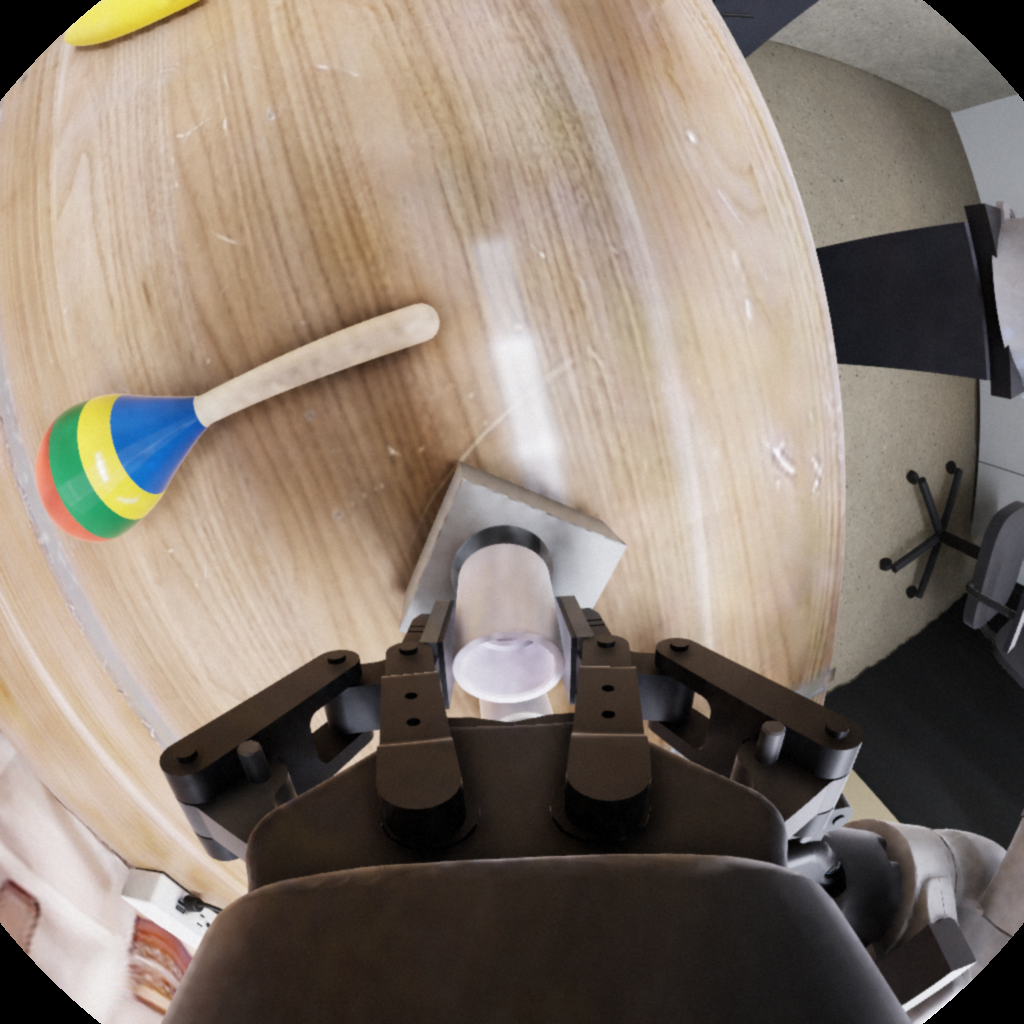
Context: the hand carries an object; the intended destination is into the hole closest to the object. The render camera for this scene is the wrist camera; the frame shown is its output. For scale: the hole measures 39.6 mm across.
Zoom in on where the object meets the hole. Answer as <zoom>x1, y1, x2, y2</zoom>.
<zoom>380, 470, 600, 690</zoom>
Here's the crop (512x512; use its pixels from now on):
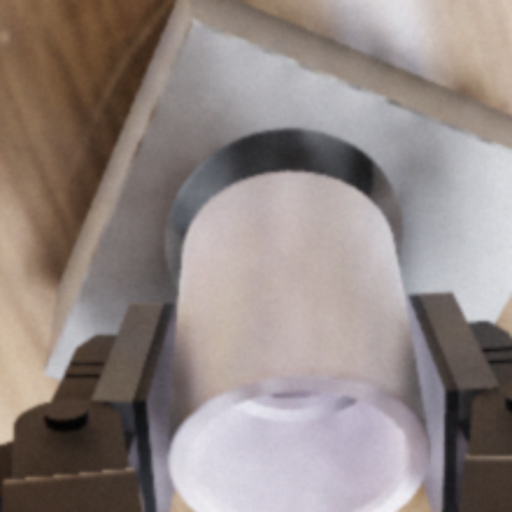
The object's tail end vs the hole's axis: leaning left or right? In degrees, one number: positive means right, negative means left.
-8
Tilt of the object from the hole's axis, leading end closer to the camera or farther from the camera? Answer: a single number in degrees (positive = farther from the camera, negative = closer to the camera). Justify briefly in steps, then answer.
If it were straight, the object would be seen about 27° from end-on
It's seen about 39° from end-on
Its tail end leans 39 - 27 = 12° farther from the camera, so its leading end points closer to the camera
Final answer: -12
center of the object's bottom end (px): (288, 257)
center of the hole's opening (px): (285, 242)
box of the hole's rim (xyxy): [165, 129, 403, 345]
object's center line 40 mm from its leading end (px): (298, 445)
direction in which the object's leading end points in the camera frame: [-0.05, -0.50, 0.87]
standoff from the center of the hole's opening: 5.5 mm
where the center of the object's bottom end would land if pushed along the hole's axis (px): (284, 242)
